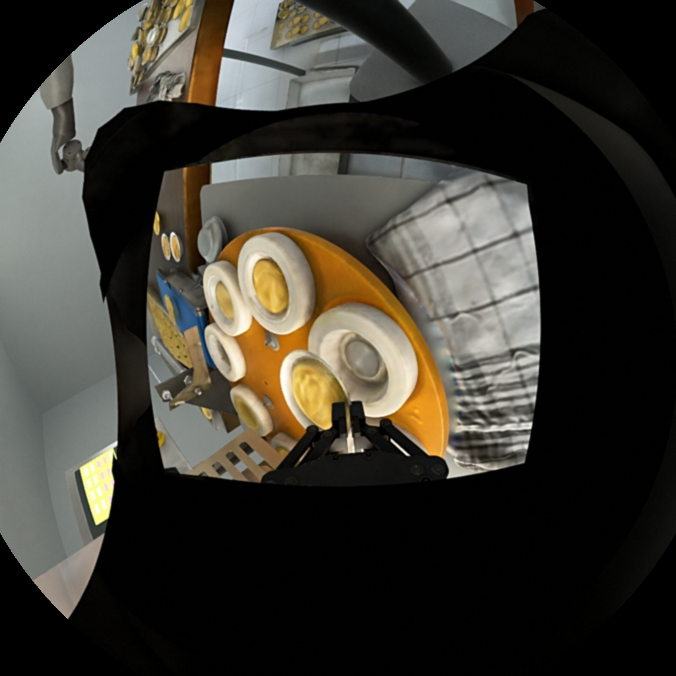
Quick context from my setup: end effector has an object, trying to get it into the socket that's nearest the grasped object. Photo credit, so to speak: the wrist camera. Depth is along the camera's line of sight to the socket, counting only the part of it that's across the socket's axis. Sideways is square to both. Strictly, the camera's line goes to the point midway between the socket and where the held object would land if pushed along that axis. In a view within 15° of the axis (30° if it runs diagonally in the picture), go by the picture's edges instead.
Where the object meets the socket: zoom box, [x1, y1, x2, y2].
[250, 310, 420, 480]
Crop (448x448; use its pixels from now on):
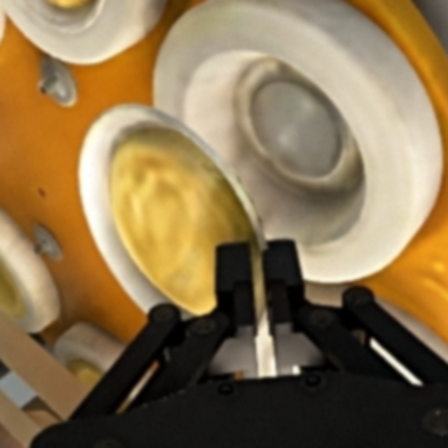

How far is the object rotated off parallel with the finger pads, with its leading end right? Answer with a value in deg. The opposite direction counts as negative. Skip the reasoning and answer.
43

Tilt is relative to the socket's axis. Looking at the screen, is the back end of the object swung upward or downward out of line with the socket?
upward

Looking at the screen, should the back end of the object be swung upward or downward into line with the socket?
downward

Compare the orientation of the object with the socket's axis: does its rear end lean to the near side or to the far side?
Near side

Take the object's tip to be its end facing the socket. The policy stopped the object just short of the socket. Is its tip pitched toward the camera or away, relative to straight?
Its tip is pitched away from the camera.

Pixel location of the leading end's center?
[200, 212]

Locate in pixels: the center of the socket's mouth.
[269, 154]

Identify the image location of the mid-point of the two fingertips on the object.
[255, 245]

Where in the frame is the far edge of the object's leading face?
[162, 240]

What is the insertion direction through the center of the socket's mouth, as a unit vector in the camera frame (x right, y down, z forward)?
[0.63, -0.39, 0.67]

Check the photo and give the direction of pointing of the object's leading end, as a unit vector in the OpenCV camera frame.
[0.65, -0.29, 0.70]

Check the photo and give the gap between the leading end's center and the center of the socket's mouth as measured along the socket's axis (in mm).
34.5 mm

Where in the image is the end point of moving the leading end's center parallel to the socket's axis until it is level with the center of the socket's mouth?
[271, 156]

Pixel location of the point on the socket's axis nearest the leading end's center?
[198, 209]
